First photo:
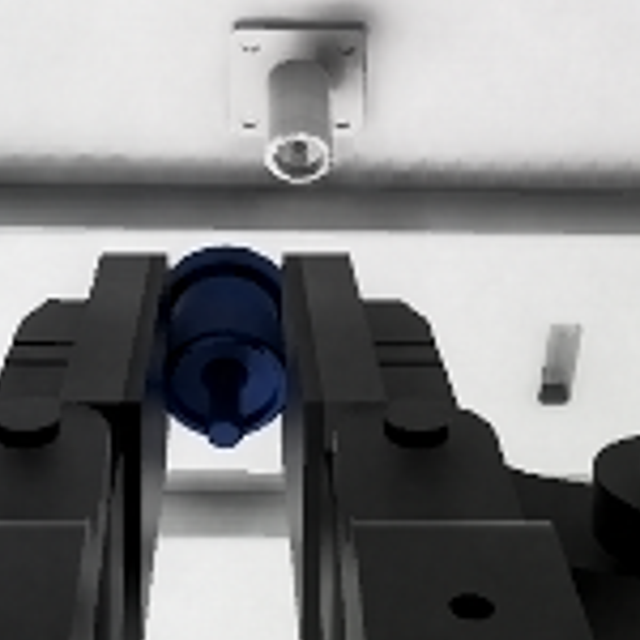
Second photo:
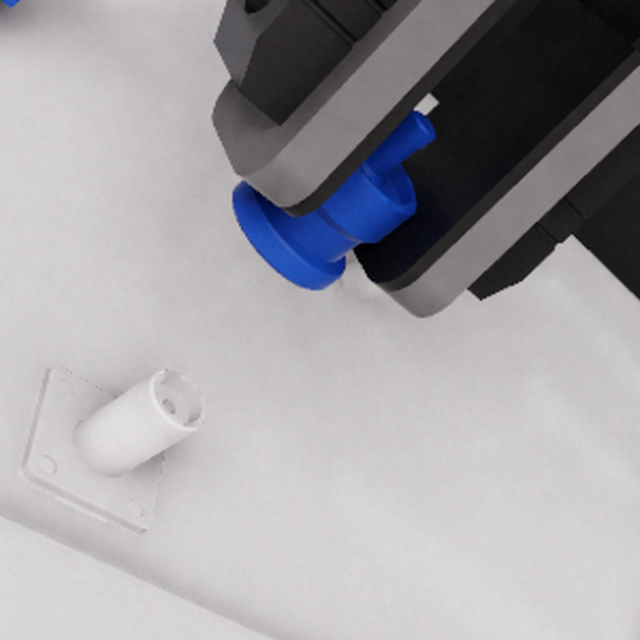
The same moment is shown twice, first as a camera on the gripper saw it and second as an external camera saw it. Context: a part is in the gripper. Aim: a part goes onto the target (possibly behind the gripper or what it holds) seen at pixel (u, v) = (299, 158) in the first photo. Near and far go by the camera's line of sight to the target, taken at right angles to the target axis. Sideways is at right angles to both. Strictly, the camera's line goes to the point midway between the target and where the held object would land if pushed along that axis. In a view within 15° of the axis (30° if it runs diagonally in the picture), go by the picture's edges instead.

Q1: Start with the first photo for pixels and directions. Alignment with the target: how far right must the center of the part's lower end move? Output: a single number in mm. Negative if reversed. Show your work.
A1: Leading end at (225, 298), target at (299, 158)
Gap along the axis ≈ 26.7 mm
Pushed straight on, it lands at (229, 138)
Its miss has a component of 70.3 px left
Scale that way ≈ 8.19 px/mm
Offset = 70.3 / 8.19 = 8.6 mm
Answer: +8.6

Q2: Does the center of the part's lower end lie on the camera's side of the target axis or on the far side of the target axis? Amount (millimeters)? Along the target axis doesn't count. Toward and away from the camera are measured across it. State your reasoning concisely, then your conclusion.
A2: The first photo: leading end at (225, 298), target at (299, 158)
The second photo: leading end at (279, 239), target at (180, 399)
Let g be the gap along the axis, d the offset away from the first photo's camera, and s the offset to the right in the first photo
s ≈ -8.6 mm
In the first photo it looks 14.6 mm out along the axis: 0.65 g + 0.76 d + 0.03 s = 14.6
In the second photo it looks 18.8 mm out along the axis: 0.76 g - 0.53 d + 0.37 s = 18.8
Solving: g = 26.7 mm, d = -3.2 mm
Answer: 3.2 mm to the camera's side

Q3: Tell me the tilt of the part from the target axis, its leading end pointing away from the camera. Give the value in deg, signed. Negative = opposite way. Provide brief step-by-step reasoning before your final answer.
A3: If it were straight, the part would be seen about 45° from end-on
It's seen about 35° from end-on
Its rear end leans 45 - 35 = 10° towards the camera, so its leading end points away from the camera
Answer: +10
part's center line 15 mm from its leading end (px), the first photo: (224, 389)
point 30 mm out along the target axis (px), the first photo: (306, 343)
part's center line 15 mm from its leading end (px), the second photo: (379, 159)
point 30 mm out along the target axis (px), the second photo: (357, 289)
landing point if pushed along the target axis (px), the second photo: (123, 343)

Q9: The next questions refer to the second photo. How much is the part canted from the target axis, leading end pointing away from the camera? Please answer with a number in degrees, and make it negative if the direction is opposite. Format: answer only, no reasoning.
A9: -9

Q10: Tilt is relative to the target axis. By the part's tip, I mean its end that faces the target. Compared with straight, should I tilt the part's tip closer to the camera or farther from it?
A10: Farther from the camera.
